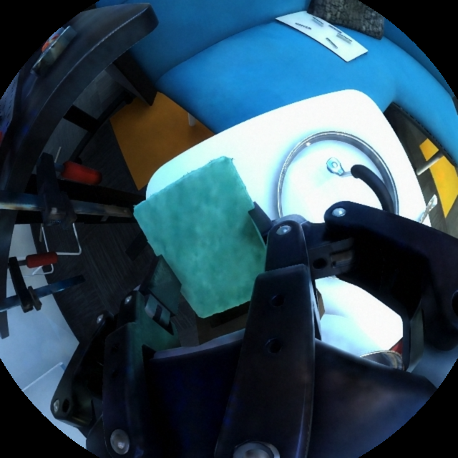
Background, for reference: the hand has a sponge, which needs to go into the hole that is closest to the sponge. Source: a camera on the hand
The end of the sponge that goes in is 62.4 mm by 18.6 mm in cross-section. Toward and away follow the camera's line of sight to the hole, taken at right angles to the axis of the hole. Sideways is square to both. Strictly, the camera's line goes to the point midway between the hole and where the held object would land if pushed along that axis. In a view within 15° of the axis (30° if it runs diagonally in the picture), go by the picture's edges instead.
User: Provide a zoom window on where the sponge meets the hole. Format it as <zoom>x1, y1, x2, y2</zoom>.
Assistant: <zoom>80, 160, 350, 430</zoom>
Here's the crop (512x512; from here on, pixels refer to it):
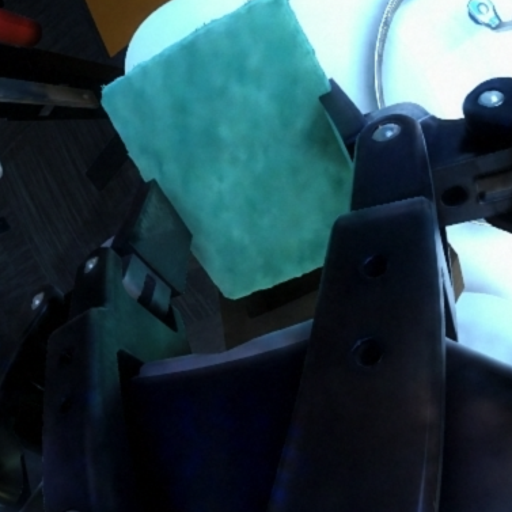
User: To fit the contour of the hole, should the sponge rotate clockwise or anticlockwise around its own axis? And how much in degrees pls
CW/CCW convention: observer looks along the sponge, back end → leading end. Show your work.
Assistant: Across its leading end, its midline runs from (237, 289) to (384, 227)
Matched to the hole, that would run from (237, 291) to (383, 225)
So it's rolled about 3° clockwise
Answer: anticlockwise, 3°
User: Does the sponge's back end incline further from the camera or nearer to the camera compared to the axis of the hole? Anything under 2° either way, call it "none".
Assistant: further
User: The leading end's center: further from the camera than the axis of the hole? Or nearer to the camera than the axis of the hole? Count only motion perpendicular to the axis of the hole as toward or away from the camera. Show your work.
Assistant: Leading end at (308, 261), hole at (315, 266)
Gap along the axis ≈ 10.0 mm
Pushed straight in, it lands at (320, 273)
Its miss has a component of 8.7 px nearer to the camera
Scale that way ≈ 2.14 px/mm
Offset = 8.7 / 2.14 = 4.1 mm
Answer: nearer
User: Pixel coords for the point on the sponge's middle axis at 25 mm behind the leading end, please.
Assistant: (275, 204)
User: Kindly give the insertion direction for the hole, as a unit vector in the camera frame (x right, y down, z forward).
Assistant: [0.49, 0.69, 0.53]
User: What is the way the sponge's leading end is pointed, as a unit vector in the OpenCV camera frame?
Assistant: [0.45, 0.87, 0.22]
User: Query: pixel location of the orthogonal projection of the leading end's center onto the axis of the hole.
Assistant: (303, 254)
